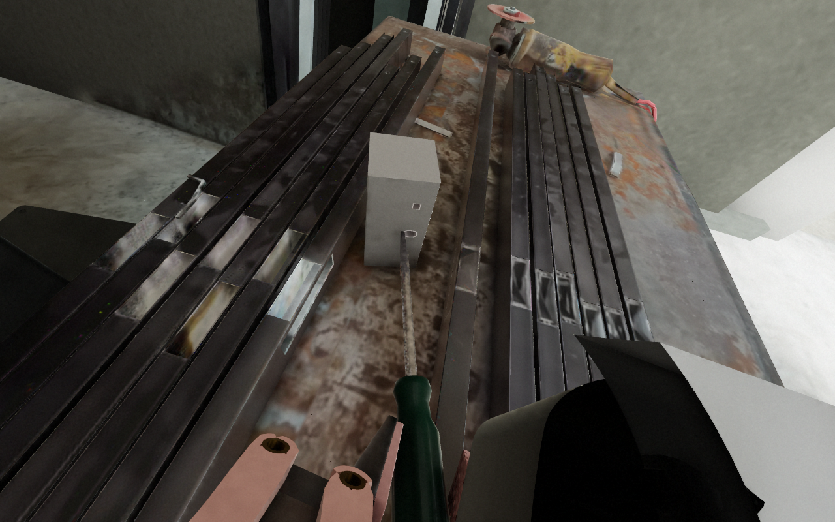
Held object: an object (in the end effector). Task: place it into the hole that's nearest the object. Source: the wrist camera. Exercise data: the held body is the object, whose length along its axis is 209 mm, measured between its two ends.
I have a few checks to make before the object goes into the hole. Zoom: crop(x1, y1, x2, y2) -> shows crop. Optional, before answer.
crop(340, 190, 440, 290)
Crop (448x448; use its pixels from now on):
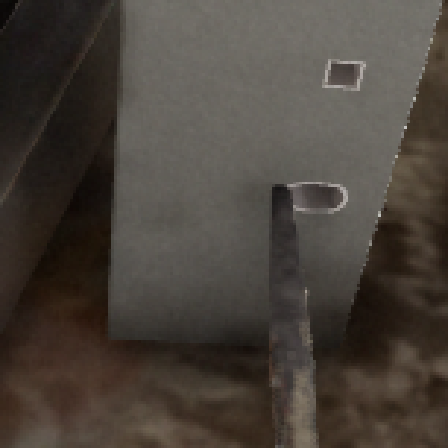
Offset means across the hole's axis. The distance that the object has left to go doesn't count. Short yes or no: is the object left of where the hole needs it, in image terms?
Yes
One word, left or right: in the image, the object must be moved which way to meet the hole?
right
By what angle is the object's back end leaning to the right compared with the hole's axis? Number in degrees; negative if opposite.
+1
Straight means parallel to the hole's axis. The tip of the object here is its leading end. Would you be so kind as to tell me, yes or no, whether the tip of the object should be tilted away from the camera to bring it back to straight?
No
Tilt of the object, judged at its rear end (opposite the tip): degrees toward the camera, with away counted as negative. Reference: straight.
13°
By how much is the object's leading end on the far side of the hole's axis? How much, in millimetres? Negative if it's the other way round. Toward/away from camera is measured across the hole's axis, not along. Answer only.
-4.2
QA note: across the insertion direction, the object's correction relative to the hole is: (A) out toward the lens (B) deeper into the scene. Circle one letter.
B
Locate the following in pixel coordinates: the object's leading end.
[281, 187]
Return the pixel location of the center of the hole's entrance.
[315, 197]
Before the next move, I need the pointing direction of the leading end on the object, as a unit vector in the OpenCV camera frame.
[-0.07, -0.67, 0.74]
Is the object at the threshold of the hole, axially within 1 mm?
Yes
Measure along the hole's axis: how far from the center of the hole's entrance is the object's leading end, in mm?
0.7 mm
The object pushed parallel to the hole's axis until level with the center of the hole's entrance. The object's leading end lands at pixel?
[281, 184]
